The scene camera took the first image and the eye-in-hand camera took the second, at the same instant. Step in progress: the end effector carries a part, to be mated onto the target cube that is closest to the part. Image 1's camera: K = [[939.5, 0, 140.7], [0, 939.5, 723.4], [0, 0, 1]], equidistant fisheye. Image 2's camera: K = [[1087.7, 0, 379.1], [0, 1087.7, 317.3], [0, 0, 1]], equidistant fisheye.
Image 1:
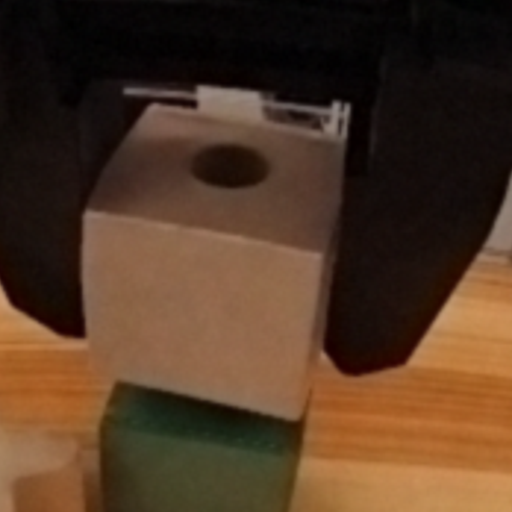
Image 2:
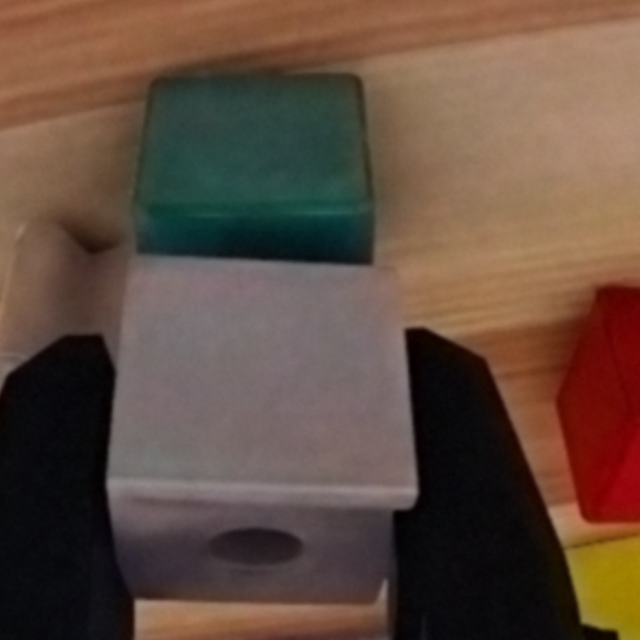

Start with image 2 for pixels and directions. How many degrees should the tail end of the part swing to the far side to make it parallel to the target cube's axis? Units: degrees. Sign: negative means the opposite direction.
-6
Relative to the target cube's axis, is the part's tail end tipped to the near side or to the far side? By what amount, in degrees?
Far side, 6 degrees
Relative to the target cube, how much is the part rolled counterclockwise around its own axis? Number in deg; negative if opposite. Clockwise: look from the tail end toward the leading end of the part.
-6
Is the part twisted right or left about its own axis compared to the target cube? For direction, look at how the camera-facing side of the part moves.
Right
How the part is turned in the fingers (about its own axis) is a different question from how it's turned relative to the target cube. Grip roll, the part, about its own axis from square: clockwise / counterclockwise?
Clockwise
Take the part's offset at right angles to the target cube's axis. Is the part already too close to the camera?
Yes
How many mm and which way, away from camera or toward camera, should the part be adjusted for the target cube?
0.8 mm away from the camera.
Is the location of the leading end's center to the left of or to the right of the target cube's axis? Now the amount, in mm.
Right, 0.1 mm
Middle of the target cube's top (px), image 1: (215, 373)
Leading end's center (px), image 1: (220, 333)
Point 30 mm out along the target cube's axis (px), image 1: (229, 200)
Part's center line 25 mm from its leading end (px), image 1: (226, 194)
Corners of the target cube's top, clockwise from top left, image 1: (142, 307), (318, 335), (299, 454), (97, 420)
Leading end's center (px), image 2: (257, 334)
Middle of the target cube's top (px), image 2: (256, 297)
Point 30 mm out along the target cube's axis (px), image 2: (256, 496)
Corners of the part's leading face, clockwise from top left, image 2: (128, 249), (401, 263), (364, 404), (135, 394)
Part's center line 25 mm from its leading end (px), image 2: (255, 521)
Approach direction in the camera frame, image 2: [-0.07, -0.73, 0.68]
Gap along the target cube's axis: 7.1 mm
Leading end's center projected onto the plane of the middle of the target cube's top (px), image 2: (257, 292)
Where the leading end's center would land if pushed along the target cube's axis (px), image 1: (217, 370)
